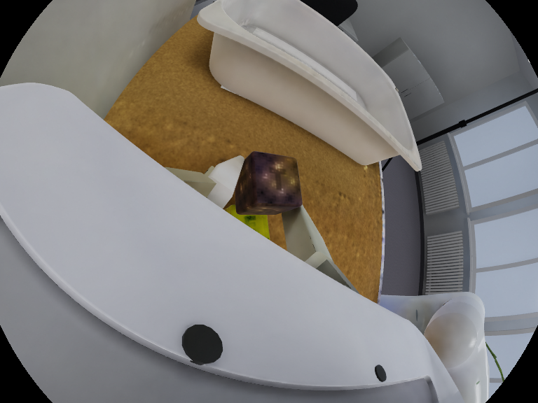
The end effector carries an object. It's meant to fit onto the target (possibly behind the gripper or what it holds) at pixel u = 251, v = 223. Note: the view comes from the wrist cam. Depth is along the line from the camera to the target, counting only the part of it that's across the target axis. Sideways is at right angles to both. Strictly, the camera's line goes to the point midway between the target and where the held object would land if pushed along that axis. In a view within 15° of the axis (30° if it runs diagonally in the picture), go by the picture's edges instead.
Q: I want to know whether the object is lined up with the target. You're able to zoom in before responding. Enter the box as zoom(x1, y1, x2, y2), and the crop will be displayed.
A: zoom(180, 120, 320, 260)
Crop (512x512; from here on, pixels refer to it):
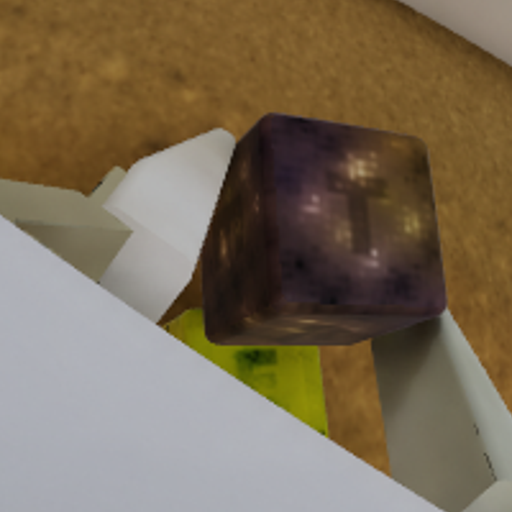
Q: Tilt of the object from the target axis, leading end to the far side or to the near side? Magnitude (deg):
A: 0°
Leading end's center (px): (275, 265)
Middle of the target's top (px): (261, 377)
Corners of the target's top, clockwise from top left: (187, 309), (315, 306), (331, 440), (201, 455)
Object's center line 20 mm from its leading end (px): (318, 238)
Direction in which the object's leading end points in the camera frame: [-0.48, 0.22, 0.85]
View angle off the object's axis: 30°
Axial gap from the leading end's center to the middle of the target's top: 26 mm
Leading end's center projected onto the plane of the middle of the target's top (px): (231, 292)
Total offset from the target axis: 22 mm
